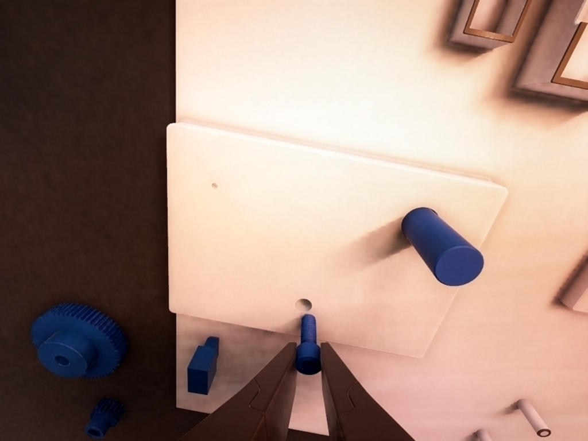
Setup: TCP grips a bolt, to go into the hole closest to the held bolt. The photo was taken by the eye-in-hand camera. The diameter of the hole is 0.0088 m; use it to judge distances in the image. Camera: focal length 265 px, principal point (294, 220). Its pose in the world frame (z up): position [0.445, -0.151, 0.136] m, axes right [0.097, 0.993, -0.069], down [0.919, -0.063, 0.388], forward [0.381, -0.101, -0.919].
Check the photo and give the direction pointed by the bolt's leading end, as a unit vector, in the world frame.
[-0.02, -0.02, -1.00]
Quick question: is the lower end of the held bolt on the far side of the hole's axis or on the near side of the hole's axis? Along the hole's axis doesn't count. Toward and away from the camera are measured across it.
far side
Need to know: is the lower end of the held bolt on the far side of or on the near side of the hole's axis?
far side
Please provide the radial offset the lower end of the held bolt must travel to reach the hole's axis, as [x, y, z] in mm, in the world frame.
[-8.8, -2.2, 0.0]
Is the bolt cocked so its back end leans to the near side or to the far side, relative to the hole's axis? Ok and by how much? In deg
far side, 1°
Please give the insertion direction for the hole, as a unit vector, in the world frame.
[0.00, 0.00, -1.00]
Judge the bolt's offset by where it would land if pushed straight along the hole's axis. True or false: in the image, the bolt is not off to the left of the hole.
True
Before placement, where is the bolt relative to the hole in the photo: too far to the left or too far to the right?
It's too far to the right.
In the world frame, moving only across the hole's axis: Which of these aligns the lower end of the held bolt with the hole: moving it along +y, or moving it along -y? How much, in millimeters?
-y, 2.2 mm
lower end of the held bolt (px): (308, 319)
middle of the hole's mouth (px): (303, 305)
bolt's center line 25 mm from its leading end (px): (308, 359)
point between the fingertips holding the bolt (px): (310, 348)
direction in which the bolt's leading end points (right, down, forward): [0.05, -0.40, 0.91]
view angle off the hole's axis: 41°
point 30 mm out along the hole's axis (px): (300, 351)
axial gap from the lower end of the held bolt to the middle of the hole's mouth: 1.3 mm
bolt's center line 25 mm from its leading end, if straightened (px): (307, 358)
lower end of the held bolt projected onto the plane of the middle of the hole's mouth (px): (308, 318)
